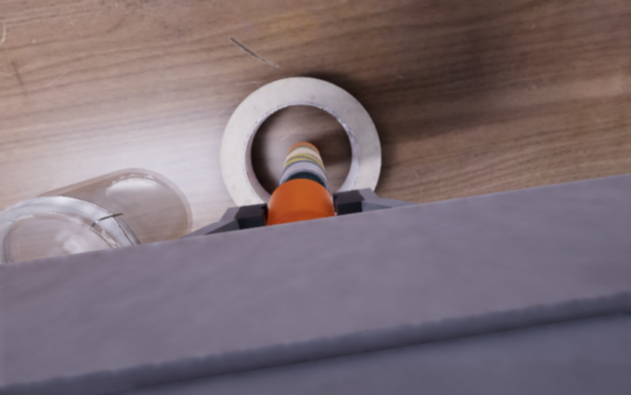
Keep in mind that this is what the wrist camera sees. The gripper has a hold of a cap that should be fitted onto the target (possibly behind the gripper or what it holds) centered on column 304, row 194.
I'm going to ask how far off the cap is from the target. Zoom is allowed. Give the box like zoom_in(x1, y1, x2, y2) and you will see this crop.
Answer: zoom_in(250, 130, 370, 250)
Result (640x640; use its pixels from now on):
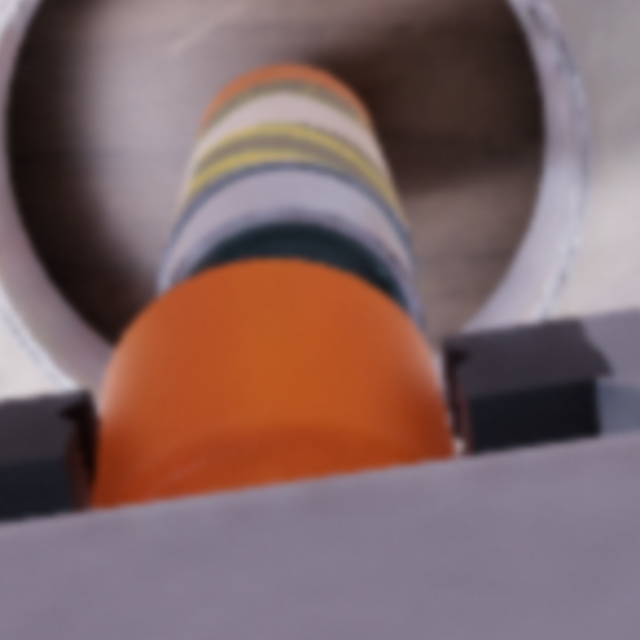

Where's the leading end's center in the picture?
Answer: [272, 410]

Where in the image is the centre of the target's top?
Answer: [290, 342]

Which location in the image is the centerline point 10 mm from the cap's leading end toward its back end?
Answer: [277, 481]

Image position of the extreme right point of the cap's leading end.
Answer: [440, 406]

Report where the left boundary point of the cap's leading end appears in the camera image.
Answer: [101, 414]

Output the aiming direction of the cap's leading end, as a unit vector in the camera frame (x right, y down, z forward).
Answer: [-0.08, -0.49, 0.87]

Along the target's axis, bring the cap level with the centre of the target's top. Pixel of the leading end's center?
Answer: [273, 342]

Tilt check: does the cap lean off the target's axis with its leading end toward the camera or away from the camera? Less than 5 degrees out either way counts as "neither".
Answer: Toward

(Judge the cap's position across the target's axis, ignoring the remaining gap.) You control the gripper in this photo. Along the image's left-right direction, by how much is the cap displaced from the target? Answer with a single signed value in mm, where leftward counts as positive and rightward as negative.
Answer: +2 mm

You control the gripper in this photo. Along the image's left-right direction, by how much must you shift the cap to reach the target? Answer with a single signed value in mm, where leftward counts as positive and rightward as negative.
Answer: -2 mm

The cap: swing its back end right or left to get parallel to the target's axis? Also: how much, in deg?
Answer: Left, 3 degrees

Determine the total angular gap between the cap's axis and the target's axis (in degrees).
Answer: 12 degrees
